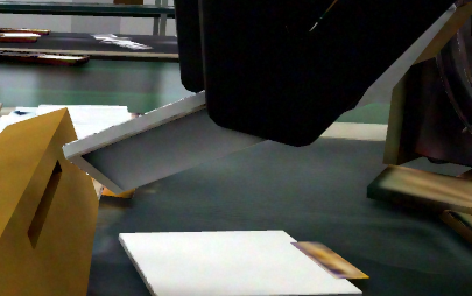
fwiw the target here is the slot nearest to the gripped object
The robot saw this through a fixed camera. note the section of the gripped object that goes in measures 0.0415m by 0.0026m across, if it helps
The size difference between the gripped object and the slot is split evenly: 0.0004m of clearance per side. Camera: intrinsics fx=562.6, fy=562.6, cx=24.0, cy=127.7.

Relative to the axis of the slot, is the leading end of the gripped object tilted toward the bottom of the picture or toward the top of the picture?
down
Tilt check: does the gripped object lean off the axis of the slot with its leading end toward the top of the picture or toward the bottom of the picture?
down
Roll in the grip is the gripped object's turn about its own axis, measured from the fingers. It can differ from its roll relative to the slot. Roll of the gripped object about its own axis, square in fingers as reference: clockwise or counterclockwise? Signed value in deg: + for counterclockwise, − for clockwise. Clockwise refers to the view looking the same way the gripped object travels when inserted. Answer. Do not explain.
-27
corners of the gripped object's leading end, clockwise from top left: [57, 146], [112, 185], [115, 195], [62, 160]
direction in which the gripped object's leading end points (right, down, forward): [-0.89, 0.38, 0.25]
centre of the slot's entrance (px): [48, 196]
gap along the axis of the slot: 10 mm
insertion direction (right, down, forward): [-0.93, 0.29, 0.24]
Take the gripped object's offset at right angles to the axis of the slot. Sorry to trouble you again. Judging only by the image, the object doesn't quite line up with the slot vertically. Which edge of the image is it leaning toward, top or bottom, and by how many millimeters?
Top, 2 mm
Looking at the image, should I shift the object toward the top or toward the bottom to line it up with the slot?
Shift it toward the bottom of the image.
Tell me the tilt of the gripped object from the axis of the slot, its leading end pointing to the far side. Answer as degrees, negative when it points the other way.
1
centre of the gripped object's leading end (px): [91, 175]
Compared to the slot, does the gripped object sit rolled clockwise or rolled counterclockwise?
clockwise
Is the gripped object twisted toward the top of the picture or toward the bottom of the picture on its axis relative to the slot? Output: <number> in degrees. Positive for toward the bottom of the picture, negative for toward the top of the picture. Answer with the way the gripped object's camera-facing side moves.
-30
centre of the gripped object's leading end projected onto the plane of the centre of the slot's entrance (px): [45, 188]
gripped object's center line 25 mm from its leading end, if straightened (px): [222, 138]
